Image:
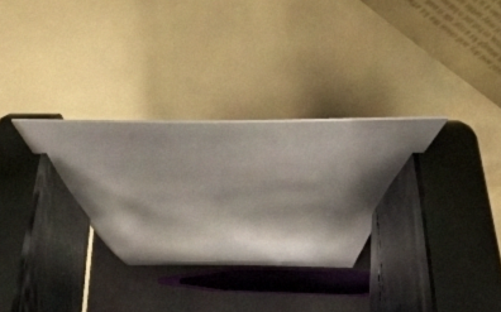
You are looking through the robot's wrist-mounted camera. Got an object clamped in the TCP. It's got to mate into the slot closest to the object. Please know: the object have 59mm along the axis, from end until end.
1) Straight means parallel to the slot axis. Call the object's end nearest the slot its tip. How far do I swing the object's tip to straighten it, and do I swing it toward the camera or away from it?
5.6°, toward the camera
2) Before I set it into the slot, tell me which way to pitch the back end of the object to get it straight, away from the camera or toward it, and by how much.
Away from the camera by 5.6°
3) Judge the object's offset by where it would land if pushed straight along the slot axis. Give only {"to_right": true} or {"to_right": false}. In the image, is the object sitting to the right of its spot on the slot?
{"to_right": false}
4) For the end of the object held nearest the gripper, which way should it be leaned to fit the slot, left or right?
right
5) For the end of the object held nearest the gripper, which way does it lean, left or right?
left
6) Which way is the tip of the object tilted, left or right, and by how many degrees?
Right, 1.6 degrees
